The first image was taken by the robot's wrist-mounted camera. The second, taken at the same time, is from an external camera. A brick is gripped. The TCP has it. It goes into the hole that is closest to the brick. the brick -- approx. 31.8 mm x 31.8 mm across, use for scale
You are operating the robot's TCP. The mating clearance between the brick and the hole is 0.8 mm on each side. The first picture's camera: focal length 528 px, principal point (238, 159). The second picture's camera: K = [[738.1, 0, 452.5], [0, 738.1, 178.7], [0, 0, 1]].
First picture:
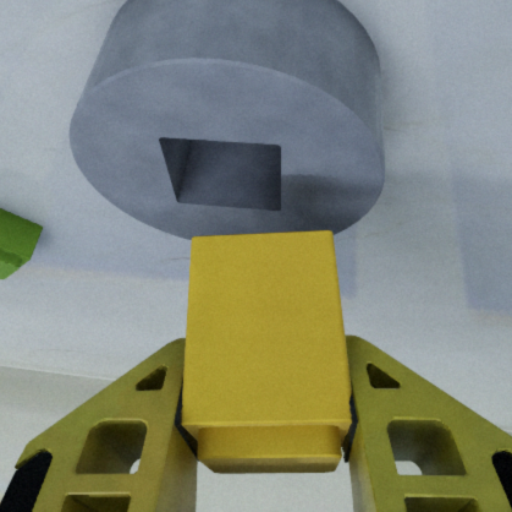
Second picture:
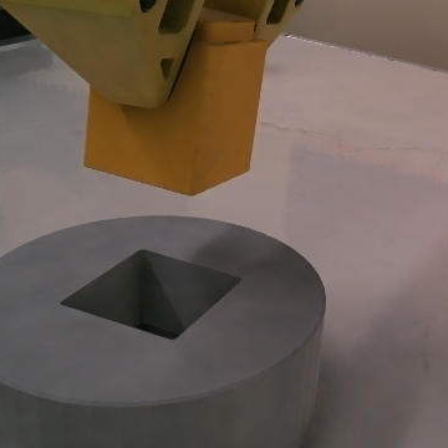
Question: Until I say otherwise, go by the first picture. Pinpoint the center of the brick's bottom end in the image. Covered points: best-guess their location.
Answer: (265, 263)
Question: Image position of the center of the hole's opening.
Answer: (224, 176)
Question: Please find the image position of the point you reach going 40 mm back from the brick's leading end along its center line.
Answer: (270, 446)
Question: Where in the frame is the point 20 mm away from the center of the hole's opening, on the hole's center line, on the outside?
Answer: (213, 237)
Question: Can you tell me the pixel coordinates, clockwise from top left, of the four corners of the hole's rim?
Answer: (158, 137), (281, 144), (281, 211), (177, 202)
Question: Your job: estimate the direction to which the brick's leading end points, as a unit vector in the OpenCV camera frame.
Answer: [0.00, -0.81, 0.59]
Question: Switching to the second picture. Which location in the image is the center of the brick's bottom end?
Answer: (171, 168)
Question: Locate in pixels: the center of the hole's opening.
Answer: (156, 290)
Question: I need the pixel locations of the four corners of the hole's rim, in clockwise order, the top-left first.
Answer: (57, 303), (141, 248), (243, 278), (174, 340)
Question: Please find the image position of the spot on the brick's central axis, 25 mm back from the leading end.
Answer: (181, 79)
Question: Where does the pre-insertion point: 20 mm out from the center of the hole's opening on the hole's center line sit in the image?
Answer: (156, 224)
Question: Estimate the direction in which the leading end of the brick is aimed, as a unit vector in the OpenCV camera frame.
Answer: [-0.21, 0.94, 0.26]
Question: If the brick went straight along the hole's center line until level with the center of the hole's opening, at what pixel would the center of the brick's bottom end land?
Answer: (169, 260)
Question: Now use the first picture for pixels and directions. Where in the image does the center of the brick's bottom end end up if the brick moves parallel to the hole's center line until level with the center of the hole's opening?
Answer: (275, 167)
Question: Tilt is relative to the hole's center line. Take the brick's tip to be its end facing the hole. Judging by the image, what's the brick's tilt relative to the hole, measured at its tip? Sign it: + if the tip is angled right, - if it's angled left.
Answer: -7.5°
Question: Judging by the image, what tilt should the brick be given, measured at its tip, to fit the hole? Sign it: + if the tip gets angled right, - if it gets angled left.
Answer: 7.5°
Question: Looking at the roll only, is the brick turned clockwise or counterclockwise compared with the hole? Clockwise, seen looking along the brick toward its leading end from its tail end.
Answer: counterclockwise
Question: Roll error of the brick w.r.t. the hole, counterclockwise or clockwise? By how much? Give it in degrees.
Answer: counterclockwise, 1.7°
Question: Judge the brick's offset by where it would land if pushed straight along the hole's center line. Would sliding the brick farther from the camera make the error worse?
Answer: No
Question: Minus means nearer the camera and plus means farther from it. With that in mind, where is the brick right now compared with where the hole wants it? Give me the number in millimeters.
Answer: -8 mm
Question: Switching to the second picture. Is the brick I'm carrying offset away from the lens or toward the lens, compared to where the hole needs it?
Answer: It's offset away from the lens.
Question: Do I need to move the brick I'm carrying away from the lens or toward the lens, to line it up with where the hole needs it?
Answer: I need to move it toward the lens.
